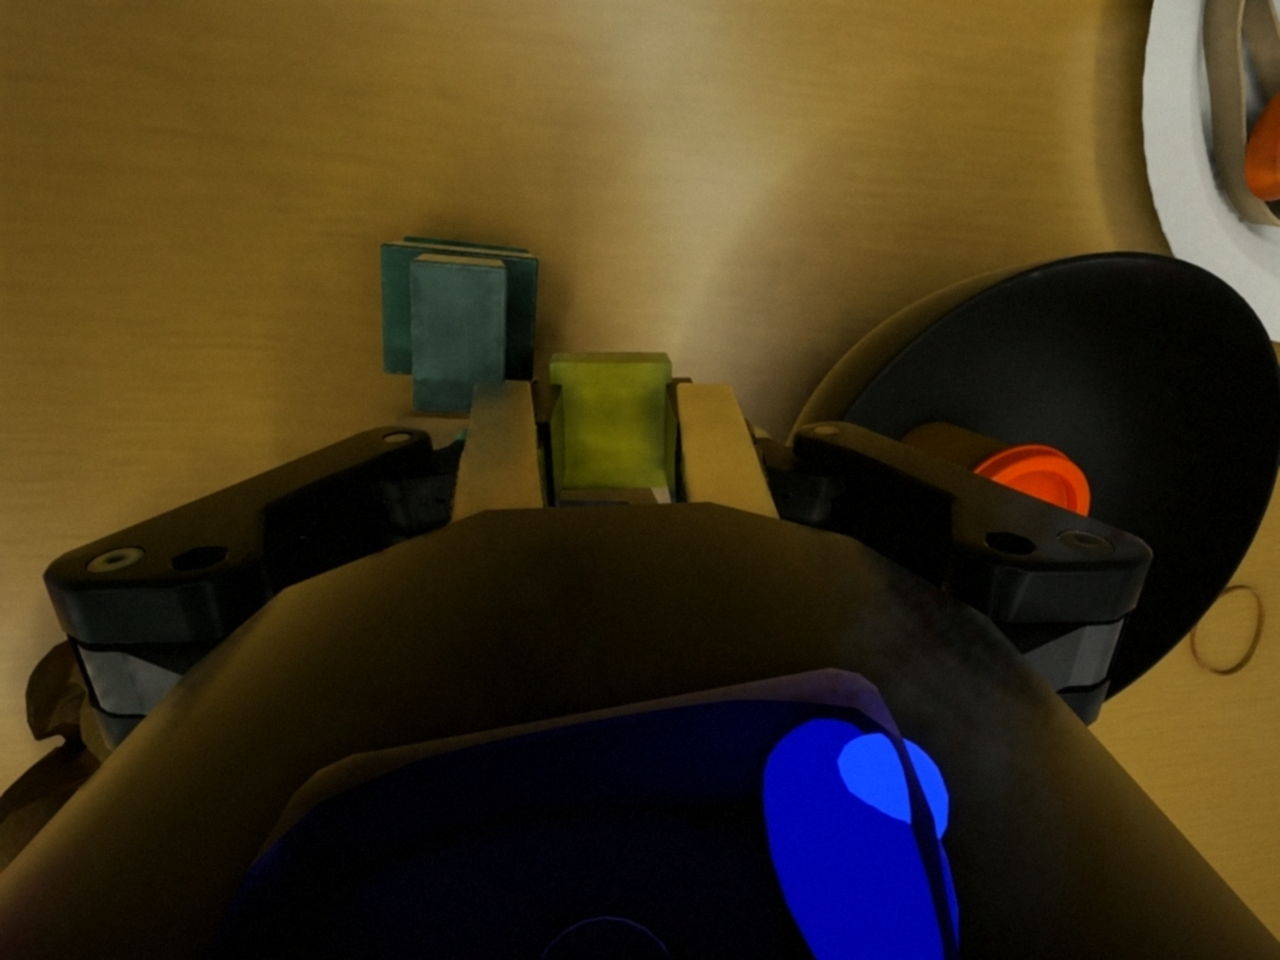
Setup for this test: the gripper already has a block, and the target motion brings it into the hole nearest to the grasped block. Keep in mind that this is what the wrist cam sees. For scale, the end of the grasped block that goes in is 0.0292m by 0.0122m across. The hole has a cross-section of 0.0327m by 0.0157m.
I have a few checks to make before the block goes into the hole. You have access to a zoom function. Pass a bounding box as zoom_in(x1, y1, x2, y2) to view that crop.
zoom_in(440, 280, 800, 640)
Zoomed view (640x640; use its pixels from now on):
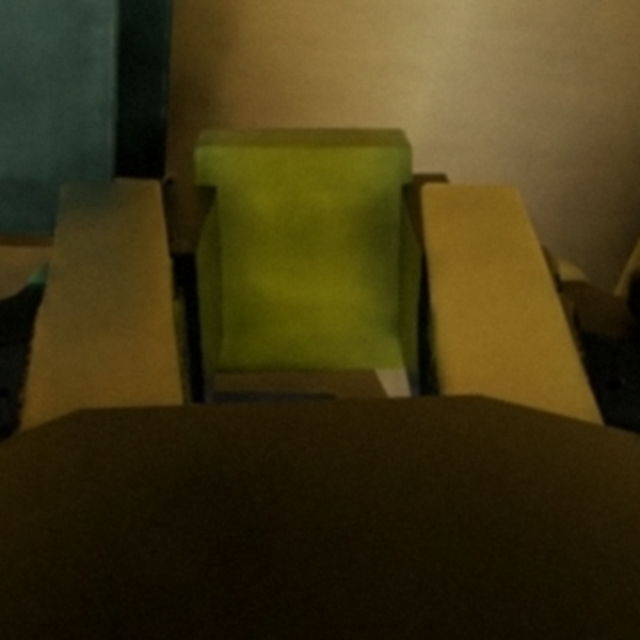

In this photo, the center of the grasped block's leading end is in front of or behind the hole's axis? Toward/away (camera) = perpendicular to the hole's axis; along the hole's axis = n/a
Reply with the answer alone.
behind

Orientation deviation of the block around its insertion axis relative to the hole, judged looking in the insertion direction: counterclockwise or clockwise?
clockwise

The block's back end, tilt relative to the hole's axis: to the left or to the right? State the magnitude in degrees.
5° left

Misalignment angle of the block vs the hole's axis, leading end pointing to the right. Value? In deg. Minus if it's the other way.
5

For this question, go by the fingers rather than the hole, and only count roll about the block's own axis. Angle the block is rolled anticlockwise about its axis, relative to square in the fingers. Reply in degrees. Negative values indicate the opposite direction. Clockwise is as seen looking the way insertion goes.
0

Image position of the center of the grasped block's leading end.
(305, 360)

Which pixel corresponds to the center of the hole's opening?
(229, 413)

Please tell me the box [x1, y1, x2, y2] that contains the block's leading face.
[204, 344, 406, 377]

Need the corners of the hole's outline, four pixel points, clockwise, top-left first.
(109, 389), (336, 393), (355, 439), (108, 436)

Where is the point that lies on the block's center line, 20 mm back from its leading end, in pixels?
(303, 226)

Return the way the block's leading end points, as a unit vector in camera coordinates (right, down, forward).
[0.00, 0.93, 0.36]

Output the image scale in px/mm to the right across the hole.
7.3

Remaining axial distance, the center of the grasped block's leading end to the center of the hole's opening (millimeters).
4.7 mm

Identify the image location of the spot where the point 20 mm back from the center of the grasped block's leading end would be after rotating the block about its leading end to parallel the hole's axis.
(316, 227)
